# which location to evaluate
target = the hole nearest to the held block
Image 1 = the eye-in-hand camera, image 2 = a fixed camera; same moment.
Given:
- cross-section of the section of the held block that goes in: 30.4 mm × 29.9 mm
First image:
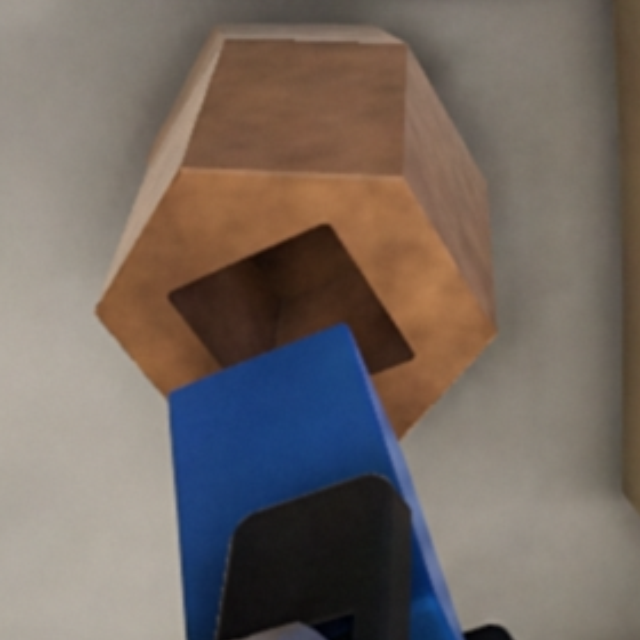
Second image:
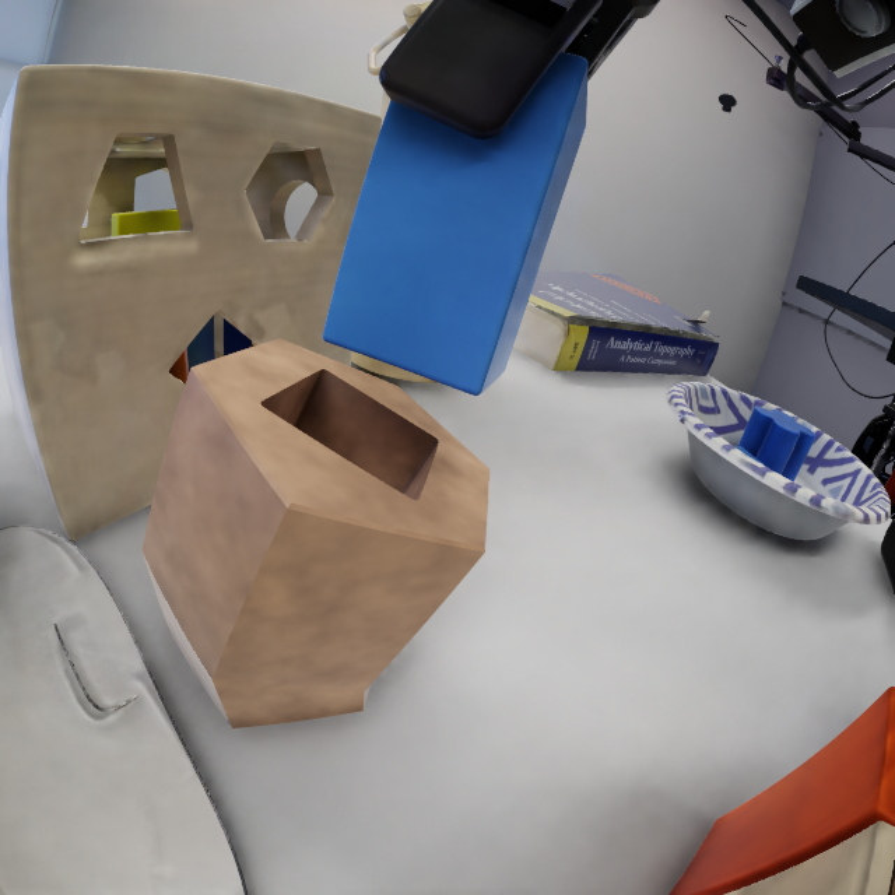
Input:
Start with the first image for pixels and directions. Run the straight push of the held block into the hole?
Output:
Not yet. Tilt the held block's tail end 11 degrees left and 9 degrees away from the camera, pivoting on its leading end. Turn it 10 degrees counterclockwise, as seen from its tail end. Move the held block 2 mm left and 7 mm toward the camera. Then slide it straight in.

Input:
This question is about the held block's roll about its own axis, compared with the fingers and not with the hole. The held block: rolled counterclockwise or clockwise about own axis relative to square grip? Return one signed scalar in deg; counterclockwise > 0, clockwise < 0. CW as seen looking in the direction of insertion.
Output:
-10

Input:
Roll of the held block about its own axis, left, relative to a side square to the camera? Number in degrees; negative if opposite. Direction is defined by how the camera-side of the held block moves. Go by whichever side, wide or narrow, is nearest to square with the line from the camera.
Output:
+12
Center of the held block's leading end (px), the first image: [288, 425]
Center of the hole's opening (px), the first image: [292, 326]
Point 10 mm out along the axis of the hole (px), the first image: [286, 365]
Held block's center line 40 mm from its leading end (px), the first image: [324, 602]
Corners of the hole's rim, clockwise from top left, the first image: [162, 293], [328, 221], [418, 358], [260, 417]
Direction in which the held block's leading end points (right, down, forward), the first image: [-0.14, -0.49, 0.86]
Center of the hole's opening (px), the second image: [361, 424]
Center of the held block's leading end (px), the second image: [422, 358]
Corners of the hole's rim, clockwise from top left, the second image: [258, 403], [323, 367], [440, 440], [417, 503]
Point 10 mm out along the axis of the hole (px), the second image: [386, 381]
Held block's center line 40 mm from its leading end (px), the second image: [485, 163]
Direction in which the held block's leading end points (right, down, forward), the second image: [-0.30, 0.88, 0.36]
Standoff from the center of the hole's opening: 16 mm
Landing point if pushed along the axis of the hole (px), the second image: [383, 422]
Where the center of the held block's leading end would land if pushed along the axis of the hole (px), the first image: [297, 361]

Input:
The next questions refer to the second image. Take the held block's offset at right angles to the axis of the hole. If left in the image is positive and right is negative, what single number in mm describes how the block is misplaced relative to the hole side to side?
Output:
-4 mm

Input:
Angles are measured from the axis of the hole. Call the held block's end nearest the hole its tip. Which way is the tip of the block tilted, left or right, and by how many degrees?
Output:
Right, 14 degrees
